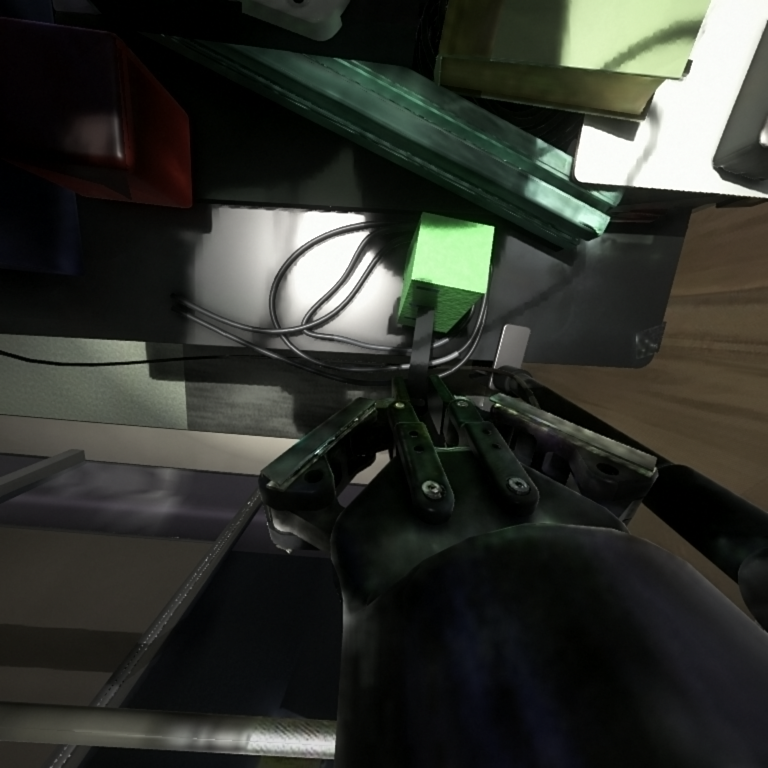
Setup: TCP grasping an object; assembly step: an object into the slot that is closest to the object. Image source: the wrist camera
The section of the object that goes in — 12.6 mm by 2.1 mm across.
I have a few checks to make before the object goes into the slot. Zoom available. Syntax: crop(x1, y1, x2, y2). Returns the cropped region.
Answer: crop(380, 280, 480, 380)
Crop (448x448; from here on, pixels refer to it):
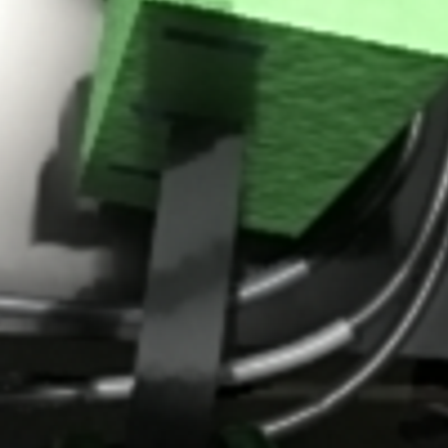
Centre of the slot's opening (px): x=176, y=116
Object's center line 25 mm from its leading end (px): x=191, y=256
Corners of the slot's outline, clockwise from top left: x=137, y=104, x=220, y=120, x=215, y=128, x=133, y=113
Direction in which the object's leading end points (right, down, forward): [0.16, -0.95, 0.26]
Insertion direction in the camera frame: [0.17, -0.98, 0.13]
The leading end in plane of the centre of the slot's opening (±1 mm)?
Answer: Yes
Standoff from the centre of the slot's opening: 0.4 mm
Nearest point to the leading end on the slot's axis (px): x=176, y=119
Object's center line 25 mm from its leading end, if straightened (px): x=186, y=264
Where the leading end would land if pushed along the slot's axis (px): x=210, y=115
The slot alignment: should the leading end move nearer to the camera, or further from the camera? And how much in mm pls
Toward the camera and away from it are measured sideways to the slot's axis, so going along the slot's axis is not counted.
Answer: 2.0 mm further
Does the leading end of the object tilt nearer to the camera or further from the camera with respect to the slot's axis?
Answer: Further
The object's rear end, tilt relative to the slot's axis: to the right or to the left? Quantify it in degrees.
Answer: 1 deg right
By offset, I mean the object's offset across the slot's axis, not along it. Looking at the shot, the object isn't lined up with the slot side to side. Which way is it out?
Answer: Right
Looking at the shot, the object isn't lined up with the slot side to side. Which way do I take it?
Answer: Left
